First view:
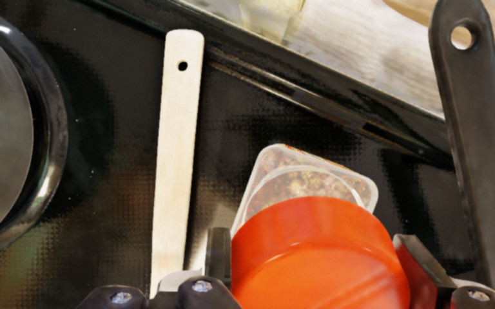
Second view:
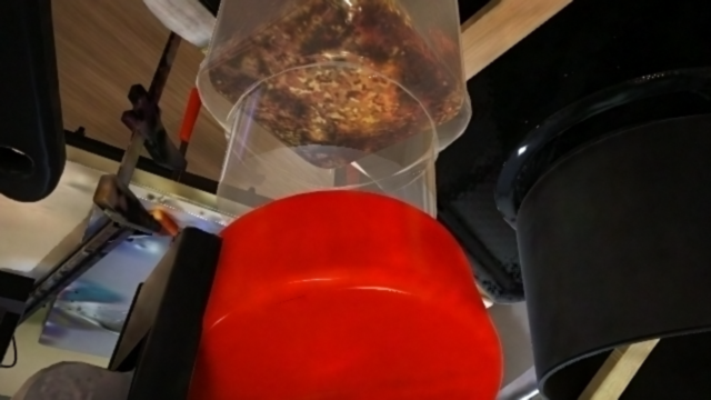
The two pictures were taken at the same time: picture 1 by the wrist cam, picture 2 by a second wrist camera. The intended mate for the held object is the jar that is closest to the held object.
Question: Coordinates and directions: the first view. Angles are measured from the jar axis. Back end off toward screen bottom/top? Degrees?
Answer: Toward screen bottom, 25°
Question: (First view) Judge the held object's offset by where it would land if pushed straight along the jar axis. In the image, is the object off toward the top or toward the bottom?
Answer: Bottom
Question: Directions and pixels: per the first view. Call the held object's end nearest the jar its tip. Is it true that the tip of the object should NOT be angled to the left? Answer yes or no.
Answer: yes
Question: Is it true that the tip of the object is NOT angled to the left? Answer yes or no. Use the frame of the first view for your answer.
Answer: no
